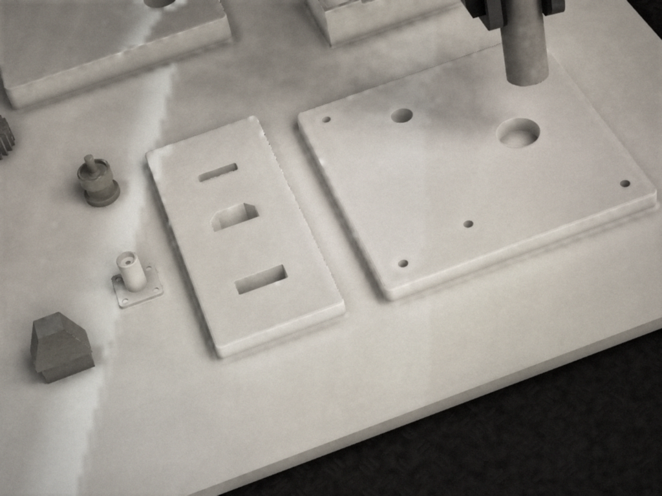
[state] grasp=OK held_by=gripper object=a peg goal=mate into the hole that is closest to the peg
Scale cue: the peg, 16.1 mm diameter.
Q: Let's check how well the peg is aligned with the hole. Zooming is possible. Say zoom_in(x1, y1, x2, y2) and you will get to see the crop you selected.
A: zoom_in(400, 0, 620, 220)
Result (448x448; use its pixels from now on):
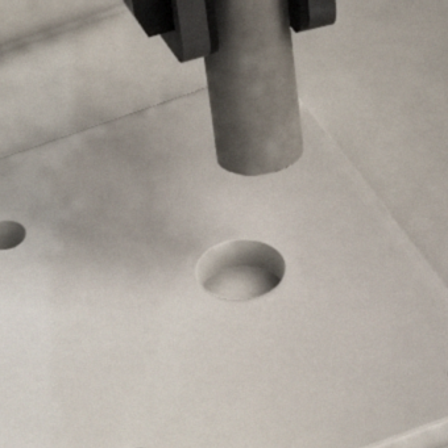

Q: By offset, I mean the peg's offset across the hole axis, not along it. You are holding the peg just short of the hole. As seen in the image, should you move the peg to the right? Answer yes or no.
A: No

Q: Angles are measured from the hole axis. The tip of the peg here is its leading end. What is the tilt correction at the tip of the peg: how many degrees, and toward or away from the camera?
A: 13° away from the camera

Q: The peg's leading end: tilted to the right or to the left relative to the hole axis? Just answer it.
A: right

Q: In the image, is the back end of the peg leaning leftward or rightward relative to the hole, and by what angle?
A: Leftward, 3°

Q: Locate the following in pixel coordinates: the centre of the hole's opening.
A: [240, 268]

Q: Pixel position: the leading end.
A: [260, 156]

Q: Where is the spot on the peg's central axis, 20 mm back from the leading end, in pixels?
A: [249, 59]

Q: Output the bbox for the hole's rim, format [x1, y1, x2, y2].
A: [196, 239, 283, 298]

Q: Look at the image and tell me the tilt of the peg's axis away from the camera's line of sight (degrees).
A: 63°

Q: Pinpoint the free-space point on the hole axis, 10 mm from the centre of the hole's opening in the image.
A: [237, 231]

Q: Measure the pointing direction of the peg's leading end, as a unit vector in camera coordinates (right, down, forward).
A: [0.19, 0.82, 0.55]

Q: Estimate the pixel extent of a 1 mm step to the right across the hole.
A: 5.2

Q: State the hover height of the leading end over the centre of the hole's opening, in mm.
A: 30.6 mm

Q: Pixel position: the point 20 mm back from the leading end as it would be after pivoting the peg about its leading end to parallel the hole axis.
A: [255, 72]

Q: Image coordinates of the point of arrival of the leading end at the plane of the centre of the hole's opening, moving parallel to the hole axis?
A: [267, 276]

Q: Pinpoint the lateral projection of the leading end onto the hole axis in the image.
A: [231, 149]
